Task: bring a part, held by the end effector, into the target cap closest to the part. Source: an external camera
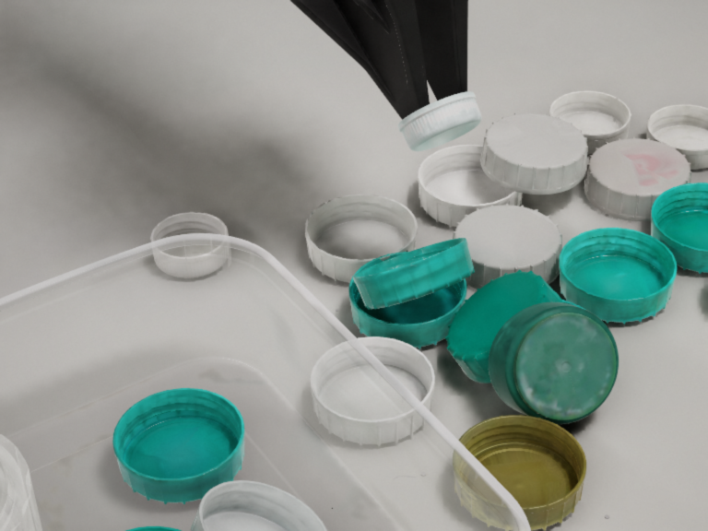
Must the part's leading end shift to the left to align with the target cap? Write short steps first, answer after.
Leading end at x=447, y=136, target cap at x=409, y=257
Gap along the axis ≈ 34.7 mm
Pushed straight in, it lands at x=480, y=234
Its miss has a component of 74.8 px to the right
Scale that way ≈ 2.97 px/mm
Offset = 74.8 / 2.97 = 25.2 mm
Answer: Yes
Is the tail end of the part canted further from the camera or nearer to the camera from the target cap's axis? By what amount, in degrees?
11 degrees further
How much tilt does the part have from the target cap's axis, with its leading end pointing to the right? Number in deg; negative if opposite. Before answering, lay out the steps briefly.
Leading end at x=447, y=136
10 mm back along its center line: x=435, y=109
If it were straight, that would be at x=437, y=108
The difference has a component of 2.3 px to the left
At about 3.01 px/mm, that's 2.3 / 3.01 = 0.8 mm
Its tail end leans asin(0.8 / 10) = 5° that way, so its leading end points to the right
Answer: +5
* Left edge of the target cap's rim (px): x=354, y=276
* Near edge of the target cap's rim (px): x=409, y=263
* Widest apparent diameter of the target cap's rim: 114 px
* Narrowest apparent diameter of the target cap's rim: 11 px
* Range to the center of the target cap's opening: 54.6 cm
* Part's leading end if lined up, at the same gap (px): x=376, y=160
